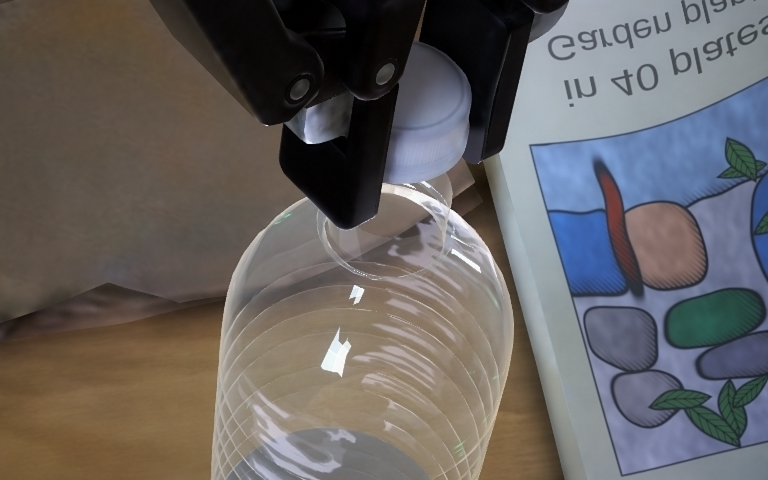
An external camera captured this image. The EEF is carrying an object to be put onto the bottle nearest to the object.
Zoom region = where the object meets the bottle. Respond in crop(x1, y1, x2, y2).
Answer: crop(230, 0, 610, 380)
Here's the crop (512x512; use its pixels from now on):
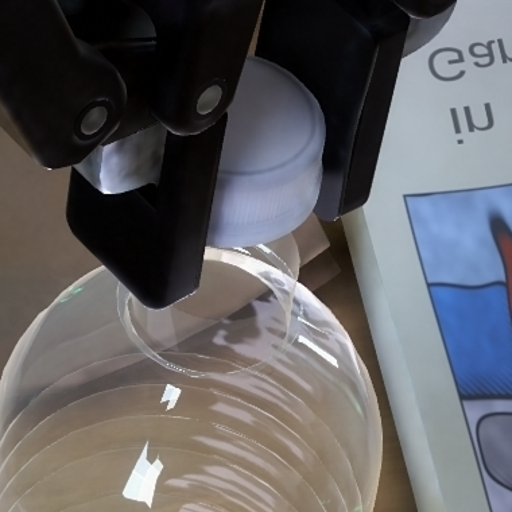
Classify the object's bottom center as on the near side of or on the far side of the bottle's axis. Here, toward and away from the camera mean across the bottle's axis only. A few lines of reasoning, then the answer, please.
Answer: Bottom at [219, 174], bottle at [210, 296]
Gap along the axis ≈ 24.0 mm
Pushed straight on, it lands at [201, 279]
Its miss has a component of 15.1 px to the far side
Scale that way ≈ 5.34 px/mm
Offset = 15.1 / 5.34 = 2.8 mm
=> Far side
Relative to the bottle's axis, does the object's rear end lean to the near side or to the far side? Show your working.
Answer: If it were straight, the object would be seen about 41° from end-on
It's seen about 45° from end-on
Its rear end leans 45 - 41 = 4° to the far side, so its bottom points to the near side
=> Far side
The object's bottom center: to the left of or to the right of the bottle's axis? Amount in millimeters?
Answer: Left, 1.8 mm
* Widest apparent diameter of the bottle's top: 188 px
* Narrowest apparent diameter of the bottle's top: 147 px
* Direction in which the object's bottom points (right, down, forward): [-0.12, 0.66, 0.74]
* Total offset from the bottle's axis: 3.4 mm
